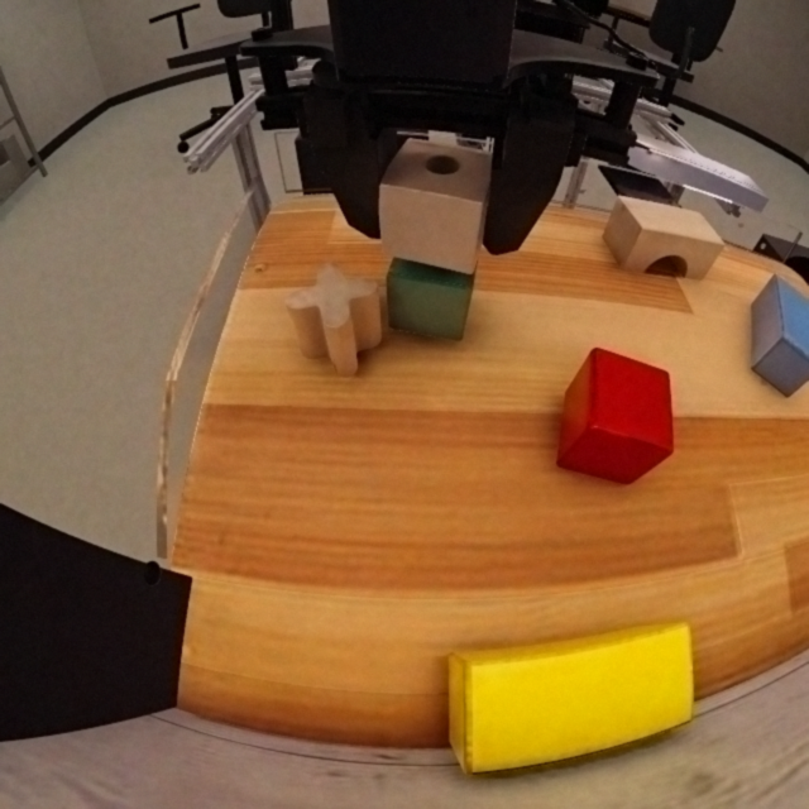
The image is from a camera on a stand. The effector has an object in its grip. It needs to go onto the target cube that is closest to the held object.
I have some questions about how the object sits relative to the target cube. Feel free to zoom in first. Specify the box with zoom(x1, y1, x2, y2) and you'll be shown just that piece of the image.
zoom(320, 110, 550, 340)
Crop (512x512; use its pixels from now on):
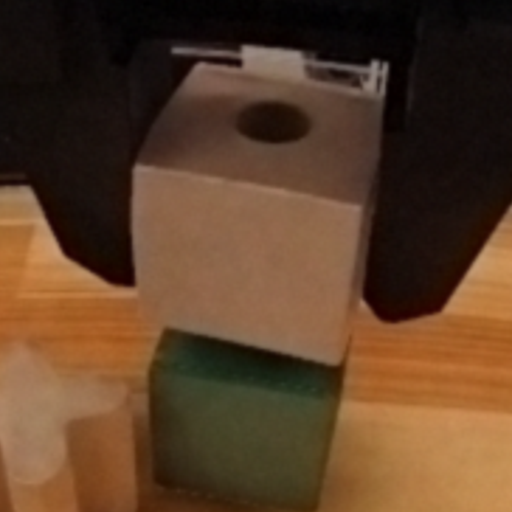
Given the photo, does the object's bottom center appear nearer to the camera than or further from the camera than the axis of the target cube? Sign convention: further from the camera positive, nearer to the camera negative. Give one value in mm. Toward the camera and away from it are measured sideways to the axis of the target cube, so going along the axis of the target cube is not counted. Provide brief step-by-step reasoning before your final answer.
Bottom at [263, 281], target cube at [259, 320]
Gap along the axis ≈ 7.1 mm
Pushed straight on, it lands at [260, 317]
Its miss has a component of 3.1 px further from the camera
Scale that way ≈ 3.84 px/mm
Offset = 3.1 / 3.84 = 0.8 mm
Answer: 0.8
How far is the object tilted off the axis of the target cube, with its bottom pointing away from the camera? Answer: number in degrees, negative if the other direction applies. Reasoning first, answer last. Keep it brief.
Bottom at [263, 281]
20 mm back along its center line: [268, 178]
If it were straight, that would be at [272, 170]
The difference has a component of 7.2 px nearer to the camera
At about 3.37 px/mm, that's 7.2 / 3.37 = 2.1 mm
Its top leans asin(2.1 / 20) = 6° that way, so its bottom points further from the camera
Answer: 6
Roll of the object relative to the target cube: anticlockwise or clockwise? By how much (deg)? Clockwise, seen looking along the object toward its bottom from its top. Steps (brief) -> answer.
Across its bottom, its midline runs from [170, 262] to [360, 304]
Matched to the target cube, that would run from [167, 269] to [362, 297]
So it's rolled about 6° clockwise
Answer: 6 deg clockwise
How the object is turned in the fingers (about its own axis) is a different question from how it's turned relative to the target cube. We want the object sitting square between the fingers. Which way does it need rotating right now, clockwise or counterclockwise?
It needs rotating counterclockwise, by 7°.
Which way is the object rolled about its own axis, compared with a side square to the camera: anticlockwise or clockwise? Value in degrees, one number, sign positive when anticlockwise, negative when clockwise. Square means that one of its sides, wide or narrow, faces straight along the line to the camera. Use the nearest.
-14
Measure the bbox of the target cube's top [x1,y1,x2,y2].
[146, 257, 358, 397]
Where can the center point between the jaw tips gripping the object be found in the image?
[261, 255]
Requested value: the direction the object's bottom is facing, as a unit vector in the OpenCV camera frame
[0.03, 0.41, 0.91]
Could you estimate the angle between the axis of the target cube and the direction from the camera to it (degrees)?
52
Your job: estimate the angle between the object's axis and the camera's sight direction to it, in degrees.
48
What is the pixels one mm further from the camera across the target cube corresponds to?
3.9
